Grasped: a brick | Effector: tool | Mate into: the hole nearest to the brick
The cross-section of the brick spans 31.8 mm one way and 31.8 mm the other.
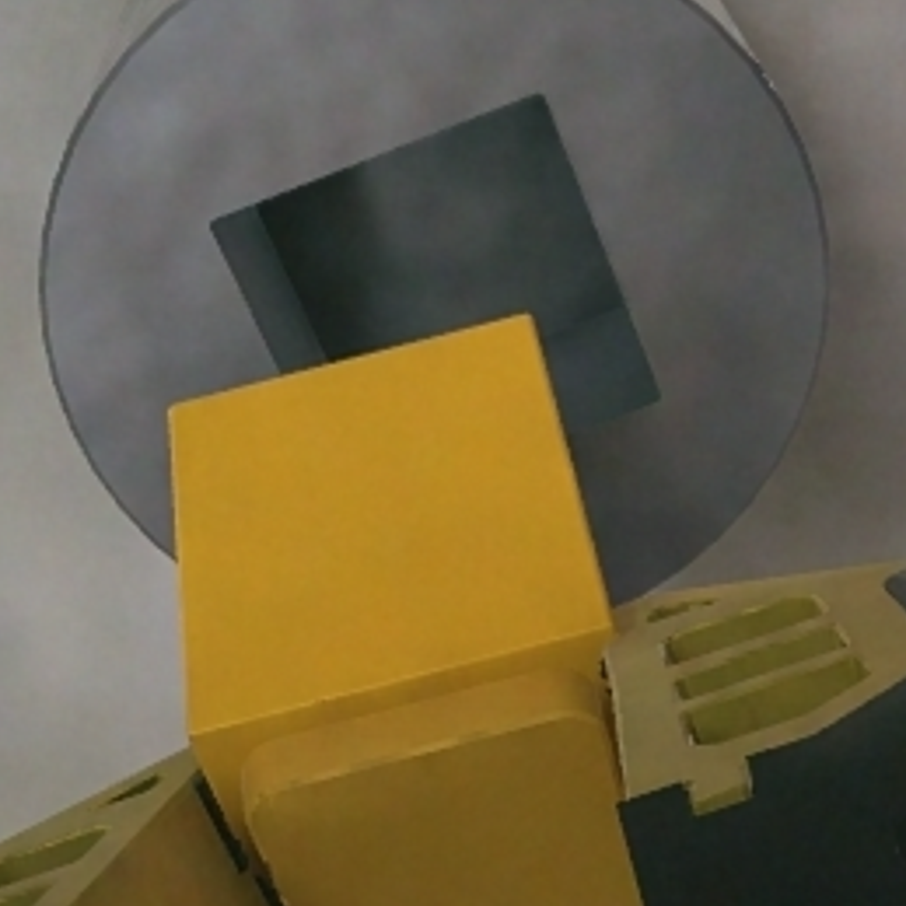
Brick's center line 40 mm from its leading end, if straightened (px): (400, 731)
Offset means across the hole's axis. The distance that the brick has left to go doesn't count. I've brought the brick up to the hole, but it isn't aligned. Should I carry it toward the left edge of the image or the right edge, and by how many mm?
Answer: The right edge, 5.3 mm
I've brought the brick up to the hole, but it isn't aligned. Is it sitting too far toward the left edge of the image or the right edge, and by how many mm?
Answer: The left edge, 5.3 mm
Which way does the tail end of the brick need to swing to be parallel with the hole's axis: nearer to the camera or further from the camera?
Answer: Nearer
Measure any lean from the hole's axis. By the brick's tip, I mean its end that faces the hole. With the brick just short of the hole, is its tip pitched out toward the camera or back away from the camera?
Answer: Out toward the camera
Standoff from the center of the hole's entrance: 0.0131 m
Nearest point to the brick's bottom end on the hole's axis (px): (446, 367)
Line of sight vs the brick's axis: 41°
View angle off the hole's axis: 21°
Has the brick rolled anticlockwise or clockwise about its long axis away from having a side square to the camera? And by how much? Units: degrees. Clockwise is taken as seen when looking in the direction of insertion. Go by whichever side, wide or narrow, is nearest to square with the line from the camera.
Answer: Anticlockwise, 7°
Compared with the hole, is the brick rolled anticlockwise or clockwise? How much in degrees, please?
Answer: Clockwise, 8°
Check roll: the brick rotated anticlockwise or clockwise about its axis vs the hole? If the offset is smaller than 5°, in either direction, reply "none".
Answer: Clockwise
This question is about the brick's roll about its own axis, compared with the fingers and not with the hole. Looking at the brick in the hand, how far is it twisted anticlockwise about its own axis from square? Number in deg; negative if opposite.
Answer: -7
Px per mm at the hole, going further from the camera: 10.1
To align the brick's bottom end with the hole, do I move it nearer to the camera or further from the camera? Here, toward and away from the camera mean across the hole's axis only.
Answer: Nearer
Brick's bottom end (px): (393, 492)
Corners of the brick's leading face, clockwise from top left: (167, 405), (530, 311), (596, 571), (271, 655)
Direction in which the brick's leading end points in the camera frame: [-0.18, -0.66, 0.73]
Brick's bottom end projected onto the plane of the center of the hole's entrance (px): (392, 432)
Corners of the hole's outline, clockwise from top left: (206, 222), (542, 90), (663, 399), (349, 518)
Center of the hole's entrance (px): (441, 313)
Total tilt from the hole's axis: 16°
